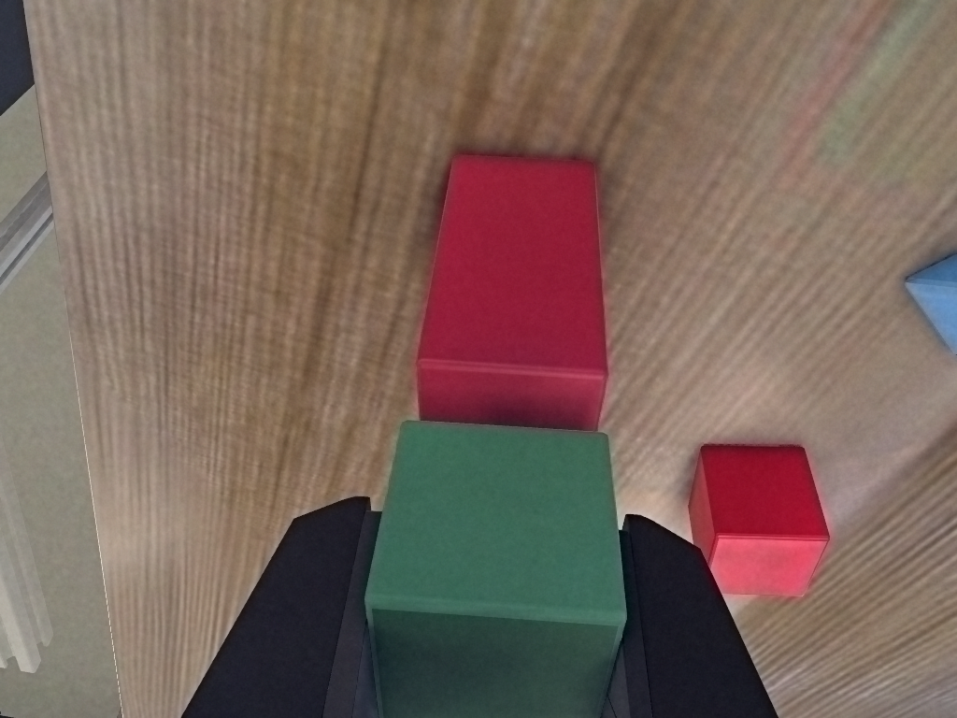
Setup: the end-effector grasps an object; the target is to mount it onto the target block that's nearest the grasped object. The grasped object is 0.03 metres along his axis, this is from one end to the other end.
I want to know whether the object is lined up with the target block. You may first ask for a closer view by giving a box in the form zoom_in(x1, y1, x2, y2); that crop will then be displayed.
zoom_in(340, 218, 840, 718)
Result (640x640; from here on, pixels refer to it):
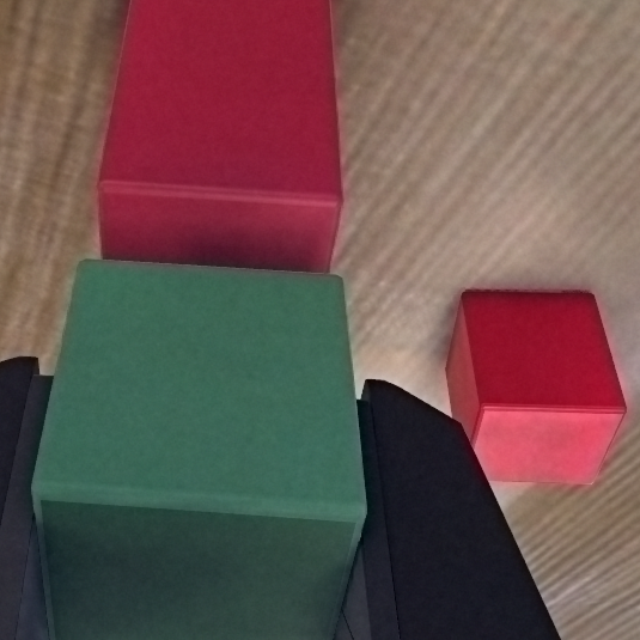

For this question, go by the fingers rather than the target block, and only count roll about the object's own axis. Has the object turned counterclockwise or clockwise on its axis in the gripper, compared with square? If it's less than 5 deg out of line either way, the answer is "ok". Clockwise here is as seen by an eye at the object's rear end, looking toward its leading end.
ok

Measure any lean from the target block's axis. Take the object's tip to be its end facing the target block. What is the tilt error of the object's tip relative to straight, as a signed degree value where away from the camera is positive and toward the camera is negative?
+6.4°

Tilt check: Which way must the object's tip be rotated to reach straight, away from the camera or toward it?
The tip must be rotated 6.4° toward the camera.

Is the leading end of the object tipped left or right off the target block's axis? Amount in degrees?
Left, 0.4 deg

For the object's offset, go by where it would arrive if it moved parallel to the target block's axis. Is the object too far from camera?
Yes

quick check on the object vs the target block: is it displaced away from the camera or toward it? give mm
away from the camera, 0.9 mm

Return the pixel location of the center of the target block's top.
(214,274)

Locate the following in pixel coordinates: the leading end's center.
(204,351)

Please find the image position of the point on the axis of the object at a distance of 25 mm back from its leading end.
(194,544)

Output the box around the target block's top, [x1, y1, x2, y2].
[93, 185, 346, 349]

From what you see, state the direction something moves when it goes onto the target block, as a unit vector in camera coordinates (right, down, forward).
[0.07, -0.71, 0.70]

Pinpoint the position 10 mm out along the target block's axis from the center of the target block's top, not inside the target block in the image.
(210,339)

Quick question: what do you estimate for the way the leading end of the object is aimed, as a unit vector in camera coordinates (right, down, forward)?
[0.06, -0.62, 0.78]

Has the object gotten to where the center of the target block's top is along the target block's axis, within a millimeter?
No

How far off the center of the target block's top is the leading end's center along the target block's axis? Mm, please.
11.1 mm

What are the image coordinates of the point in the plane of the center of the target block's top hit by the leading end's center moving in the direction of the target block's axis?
(209,278)

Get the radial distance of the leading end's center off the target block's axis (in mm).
1.1 mm
